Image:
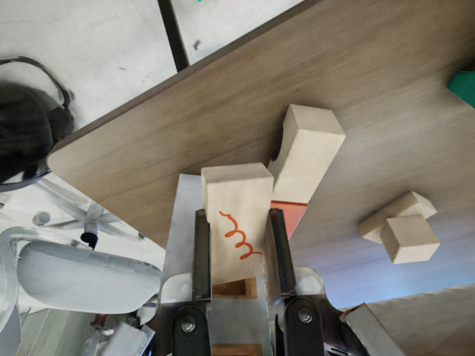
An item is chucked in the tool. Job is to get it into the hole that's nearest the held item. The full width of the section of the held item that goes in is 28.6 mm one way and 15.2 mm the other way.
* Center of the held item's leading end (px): (232, 270)
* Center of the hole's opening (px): (224, 278)
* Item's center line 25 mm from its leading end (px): (233, 234)
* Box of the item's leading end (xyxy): [204, 255, 261, 287]
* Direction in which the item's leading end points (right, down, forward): [-0.04, 0.87, 0.49]
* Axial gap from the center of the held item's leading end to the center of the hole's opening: 13 mm
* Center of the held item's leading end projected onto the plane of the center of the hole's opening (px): (229, 280)
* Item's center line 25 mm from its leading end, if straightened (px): (240, 246)

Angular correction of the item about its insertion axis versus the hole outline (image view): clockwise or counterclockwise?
clockwise

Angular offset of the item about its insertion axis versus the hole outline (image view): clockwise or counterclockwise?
counterclockwise

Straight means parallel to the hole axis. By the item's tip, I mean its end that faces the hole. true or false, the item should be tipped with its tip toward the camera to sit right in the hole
false

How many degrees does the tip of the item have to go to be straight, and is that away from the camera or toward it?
13.0°, away from the camera

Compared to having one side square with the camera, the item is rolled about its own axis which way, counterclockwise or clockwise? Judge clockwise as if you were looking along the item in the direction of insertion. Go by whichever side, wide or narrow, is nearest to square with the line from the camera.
Counterclockwise

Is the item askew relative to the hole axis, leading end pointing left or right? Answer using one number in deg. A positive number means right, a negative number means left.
10.6

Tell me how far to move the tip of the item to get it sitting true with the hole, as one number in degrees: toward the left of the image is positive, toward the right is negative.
10.6°

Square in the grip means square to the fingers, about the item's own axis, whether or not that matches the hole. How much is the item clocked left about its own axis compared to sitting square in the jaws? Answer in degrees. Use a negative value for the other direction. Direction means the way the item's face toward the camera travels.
-10.7
